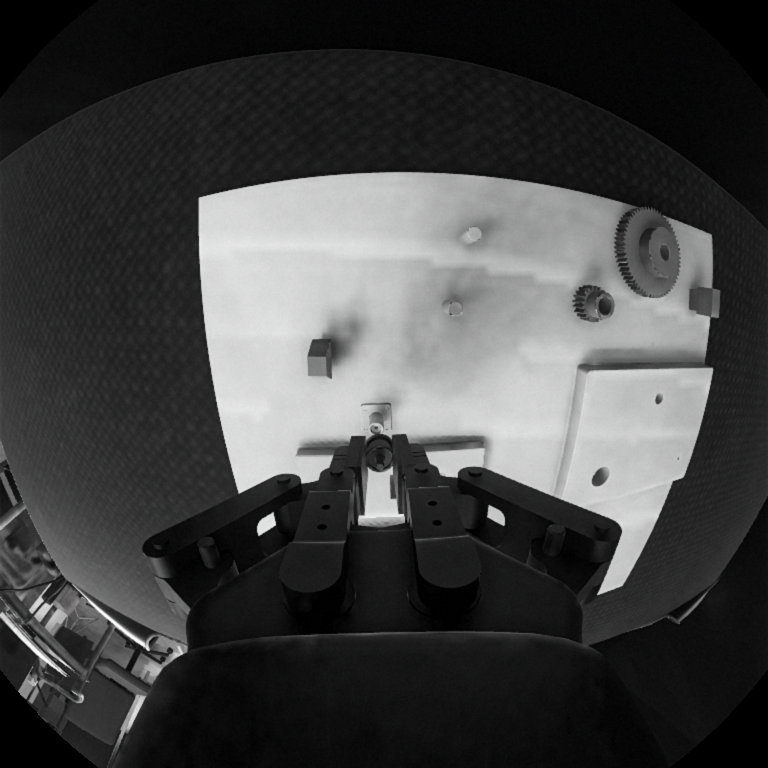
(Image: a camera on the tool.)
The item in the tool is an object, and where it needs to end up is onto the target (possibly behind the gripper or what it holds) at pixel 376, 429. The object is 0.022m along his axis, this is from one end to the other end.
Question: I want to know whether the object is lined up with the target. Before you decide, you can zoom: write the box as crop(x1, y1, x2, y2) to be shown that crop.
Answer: crop(330, 400, 430, 500)
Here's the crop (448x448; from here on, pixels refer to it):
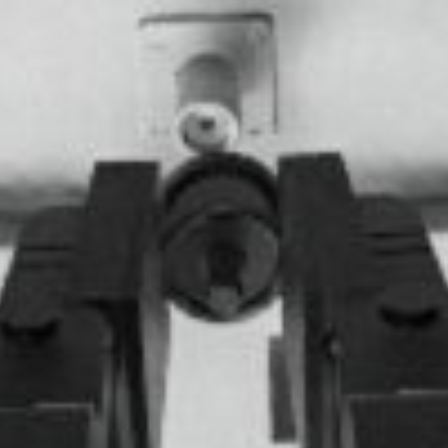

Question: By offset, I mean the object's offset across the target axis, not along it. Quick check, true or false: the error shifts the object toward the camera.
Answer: False

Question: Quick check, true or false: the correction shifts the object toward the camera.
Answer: True

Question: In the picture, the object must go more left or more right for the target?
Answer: More left

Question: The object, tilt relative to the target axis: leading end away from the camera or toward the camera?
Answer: Away

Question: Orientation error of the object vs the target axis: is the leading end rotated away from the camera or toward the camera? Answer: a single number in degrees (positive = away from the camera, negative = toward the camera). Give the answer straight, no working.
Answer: 4

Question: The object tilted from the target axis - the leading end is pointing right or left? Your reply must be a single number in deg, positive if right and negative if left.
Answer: 0

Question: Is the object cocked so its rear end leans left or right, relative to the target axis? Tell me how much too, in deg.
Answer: 0 degrees
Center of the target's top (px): (207, 131)
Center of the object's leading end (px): (221, 210)
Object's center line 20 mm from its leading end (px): (223, 290)
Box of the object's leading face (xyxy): [155, 149, 286, 268]
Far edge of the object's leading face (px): (221, 269)
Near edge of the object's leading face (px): (221, 148)
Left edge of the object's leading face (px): (155, 210)
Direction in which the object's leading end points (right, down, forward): [-0.02, -0.22, 0.97]
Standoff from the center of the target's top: 17.0 mm
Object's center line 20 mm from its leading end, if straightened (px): (222, 303)
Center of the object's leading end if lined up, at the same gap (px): (206, 195)
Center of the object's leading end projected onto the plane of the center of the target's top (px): (220, 144)
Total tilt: 4 degrees
